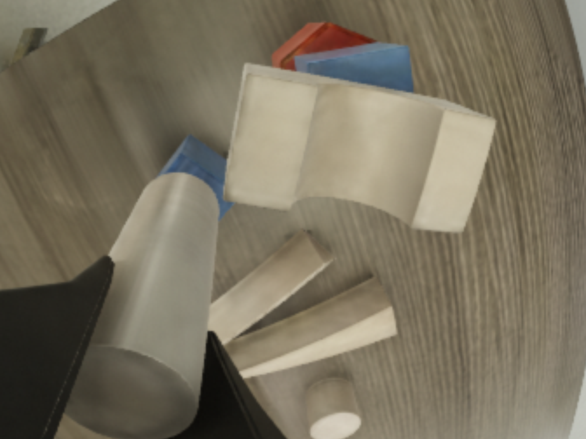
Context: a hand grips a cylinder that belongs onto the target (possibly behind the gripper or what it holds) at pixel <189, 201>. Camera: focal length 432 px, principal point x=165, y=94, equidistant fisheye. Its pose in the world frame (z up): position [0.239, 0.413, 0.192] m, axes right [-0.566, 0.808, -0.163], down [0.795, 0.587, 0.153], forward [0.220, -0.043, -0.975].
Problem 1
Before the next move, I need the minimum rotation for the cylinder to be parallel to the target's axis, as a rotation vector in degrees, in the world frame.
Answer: [1, 0, 0]
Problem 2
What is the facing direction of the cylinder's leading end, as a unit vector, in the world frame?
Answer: [0.00, -0.02, -1.00]
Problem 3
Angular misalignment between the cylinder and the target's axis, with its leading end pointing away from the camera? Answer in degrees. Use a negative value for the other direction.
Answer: 0
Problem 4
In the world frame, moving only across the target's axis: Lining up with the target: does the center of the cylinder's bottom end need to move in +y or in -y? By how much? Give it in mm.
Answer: +y, 3 mm
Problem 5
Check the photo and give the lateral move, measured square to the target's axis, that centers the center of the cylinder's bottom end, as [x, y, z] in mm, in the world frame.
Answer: [0.4, 3.4, 0.0]
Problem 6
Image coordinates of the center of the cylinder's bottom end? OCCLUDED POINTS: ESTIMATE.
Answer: x=178, y=209
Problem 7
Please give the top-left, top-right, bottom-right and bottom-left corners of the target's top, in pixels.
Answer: x=180, y=151, x=242, y=195, x=198, y=246, x=139, y=205
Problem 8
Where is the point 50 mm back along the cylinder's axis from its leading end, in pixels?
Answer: x=154, y=288
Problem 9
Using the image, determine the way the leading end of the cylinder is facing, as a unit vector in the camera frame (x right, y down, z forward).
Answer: [0.15, -0.16, 0.98]
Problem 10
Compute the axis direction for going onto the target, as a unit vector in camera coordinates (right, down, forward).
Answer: [0.16, -0.15, 0.97]
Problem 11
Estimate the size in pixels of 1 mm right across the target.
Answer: 2.5
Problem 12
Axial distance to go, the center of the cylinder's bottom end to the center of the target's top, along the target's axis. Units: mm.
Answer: 14 mm
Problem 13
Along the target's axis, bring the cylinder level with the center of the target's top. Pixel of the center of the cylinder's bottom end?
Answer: x=183, y=195
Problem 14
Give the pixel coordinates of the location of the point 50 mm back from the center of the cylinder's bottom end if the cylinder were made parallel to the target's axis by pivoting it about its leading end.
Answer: x=152, y=287
